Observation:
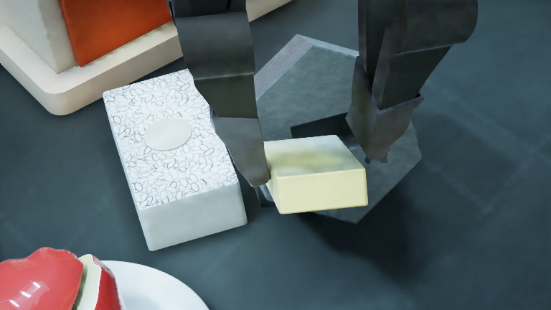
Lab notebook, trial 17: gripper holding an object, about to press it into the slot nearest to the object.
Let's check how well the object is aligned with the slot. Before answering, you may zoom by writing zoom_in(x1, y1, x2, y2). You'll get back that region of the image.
zoom_in(180, 0, 480, 300)
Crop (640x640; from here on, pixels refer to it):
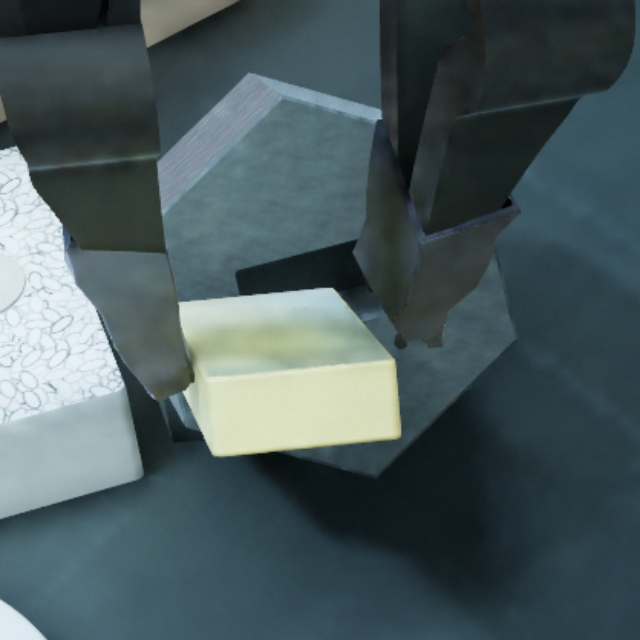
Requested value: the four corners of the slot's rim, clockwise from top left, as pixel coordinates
[234, 271], [405, 226], [424, 305], [253, 349]
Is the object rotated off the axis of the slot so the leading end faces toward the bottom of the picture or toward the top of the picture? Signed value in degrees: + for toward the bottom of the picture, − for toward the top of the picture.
0
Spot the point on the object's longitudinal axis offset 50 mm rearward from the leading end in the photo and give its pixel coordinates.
[285, 379]
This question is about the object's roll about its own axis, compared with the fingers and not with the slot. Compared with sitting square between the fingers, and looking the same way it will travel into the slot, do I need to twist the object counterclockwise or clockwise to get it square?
counterclockwise
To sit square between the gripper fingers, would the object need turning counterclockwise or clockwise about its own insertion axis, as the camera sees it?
Counterclockwise
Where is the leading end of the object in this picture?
[253, 330]
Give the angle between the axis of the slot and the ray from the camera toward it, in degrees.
10 degrees
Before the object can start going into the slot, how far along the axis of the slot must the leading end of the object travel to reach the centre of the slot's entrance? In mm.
Unclear when looking along the axis: roughly 0 to 18 mm. A look from the side would help.
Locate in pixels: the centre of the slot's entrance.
[329, 288]
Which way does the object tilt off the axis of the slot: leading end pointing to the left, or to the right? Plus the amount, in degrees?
right, 1 degree
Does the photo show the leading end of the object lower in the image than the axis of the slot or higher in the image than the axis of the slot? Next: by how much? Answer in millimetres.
lower, 4.8 mm
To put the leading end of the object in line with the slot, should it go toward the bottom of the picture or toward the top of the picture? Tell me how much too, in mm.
up, 4.8 mm
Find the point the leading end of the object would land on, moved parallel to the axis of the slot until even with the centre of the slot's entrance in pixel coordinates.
[245, 320]
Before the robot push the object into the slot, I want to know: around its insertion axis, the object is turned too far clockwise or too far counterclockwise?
Too far clockwise
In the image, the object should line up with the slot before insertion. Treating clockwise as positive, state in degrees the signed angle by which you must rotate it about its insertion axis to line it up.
-9°
